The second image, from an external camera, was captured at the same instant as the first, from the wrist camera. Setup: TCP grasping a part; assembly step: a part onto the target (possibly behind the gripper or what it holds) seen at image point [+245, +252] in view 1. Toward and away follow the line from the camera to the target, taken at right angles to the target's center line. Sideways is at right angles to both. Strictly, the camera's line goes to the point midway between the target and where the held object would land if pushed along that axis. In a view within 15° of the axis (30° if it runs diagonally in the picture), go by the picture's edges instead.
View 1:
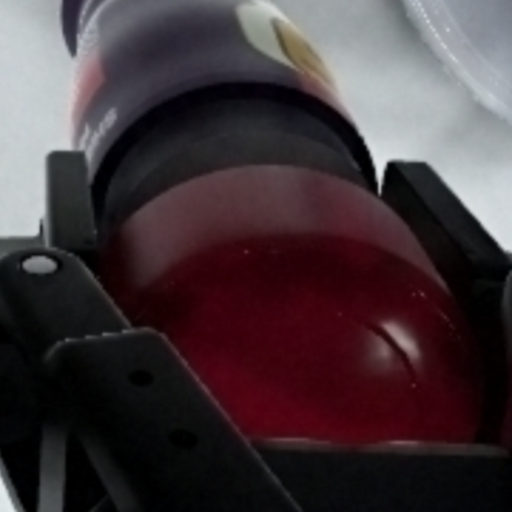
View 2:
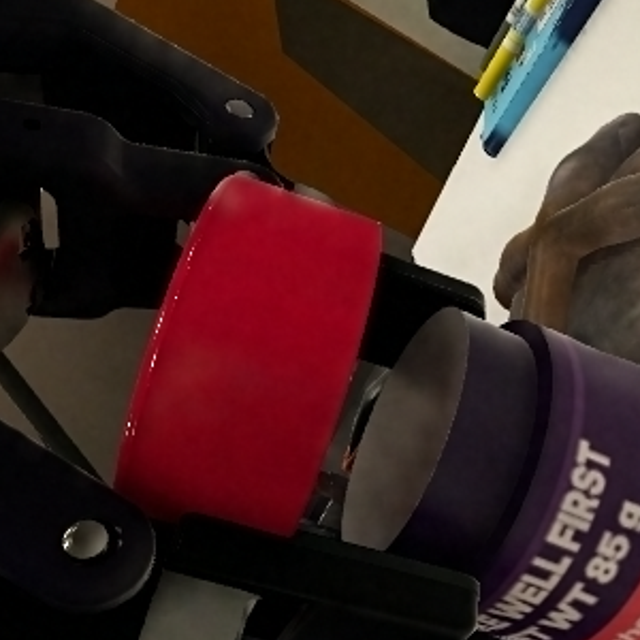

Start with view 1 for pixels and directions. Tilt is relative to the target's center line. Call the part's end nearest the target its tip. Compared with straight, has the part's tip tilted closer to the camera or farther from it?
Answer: Farther from the camera.
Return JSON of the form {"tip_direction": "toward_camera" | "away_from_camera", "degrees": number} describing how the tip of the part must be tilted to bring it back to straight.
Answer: {"tip_direction": "toward_camera", "degrees": 5}
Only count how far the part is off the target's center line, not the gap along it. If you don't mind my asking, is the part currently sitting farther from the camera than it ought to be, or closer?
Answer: farther
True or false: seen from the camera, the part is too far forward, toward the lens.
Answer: False
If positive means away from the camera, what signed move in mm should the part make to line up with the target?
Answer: -2.6 mm
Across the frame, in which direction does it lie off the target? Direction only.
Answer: left
